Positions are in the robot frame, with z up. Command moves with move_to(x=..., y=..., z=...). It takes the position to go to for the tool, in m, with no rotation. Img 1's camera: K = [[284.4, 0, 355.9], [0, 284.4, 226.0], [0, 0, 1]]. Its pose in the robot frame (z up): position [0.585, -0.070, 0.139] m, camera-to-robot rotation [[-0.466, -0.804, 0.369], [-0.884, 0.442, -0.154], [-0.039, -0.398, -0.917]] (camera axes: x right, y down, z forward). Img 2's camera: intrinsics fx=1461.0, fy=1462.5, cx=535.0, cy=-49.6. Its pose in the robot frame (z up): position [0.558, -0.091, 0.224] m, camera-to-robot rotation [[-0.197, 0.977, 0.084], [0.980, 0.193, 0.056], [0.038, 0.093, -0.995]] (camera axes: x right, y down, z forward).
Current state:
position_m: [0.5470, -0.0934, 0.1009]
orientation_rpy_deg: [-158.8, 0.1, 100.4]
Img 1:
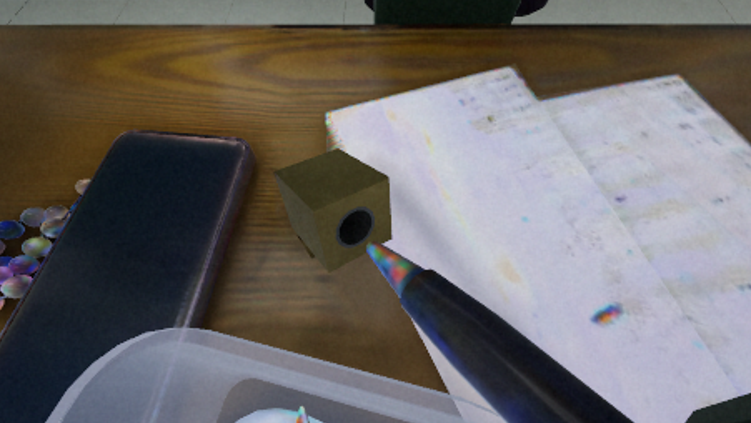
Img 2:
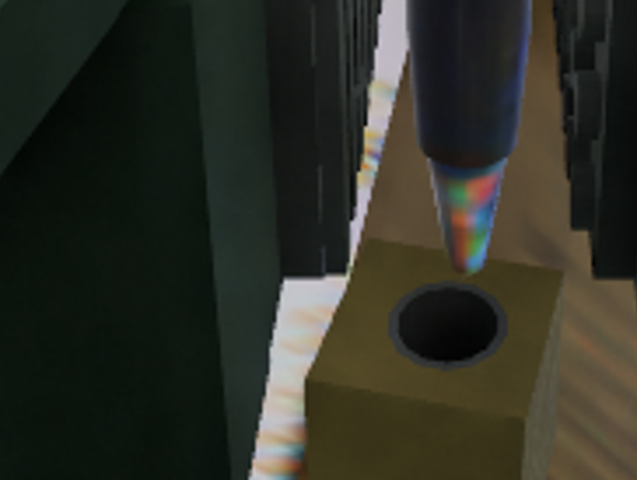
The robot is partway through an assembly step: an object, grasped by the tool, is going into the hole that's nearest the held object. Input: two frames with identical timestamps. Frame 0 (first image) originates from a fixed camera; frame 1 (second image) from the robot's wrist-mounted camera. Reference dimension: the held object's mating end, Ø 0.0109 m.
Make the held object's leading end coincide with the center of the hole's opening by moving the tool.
move_to(x=0.5557, y=-0.0938, z=0.0927)
